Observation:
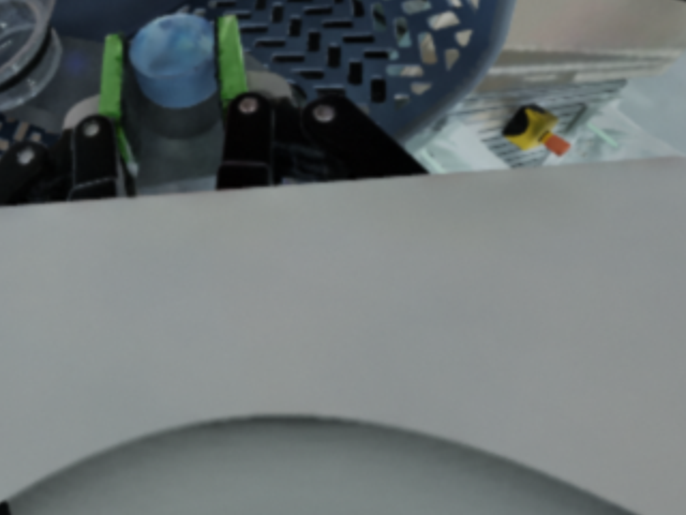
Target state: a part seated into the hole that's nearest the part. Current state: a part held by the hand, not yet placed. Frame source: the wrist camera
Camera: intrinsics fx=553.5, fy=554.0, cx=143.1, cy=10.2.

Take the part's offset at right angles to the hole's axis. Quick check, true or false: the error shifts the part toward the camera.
True
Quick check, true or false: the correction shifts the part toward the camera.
False
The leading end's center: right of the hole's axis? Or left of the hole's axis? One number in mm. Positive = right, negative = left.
2
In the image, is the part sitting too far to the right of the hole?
Yes
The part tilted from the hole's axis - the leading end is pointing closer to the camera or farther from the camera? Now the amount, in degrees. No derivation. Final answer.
Closer, 1°
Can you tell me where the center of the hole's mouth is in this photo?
(182, 100)
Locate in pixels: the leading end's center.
(182, 76)
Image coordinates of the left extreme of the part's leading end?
(142, 87)
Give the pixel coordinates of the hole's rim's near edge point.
(192, 137)
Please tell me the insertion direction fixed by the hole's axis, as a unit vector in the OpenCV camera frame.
[0.22, 0.72, 0.66]
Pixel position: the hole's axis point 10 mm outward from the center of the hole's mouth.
(177, 84)
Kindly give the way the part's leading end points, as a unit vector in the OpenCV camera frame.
[0.23, 0.73, 0.64]
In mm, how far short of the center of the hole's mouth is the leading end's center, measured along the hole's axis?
21 mm
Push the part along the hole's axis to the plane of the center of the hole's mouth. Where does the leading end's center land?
(192, 112)
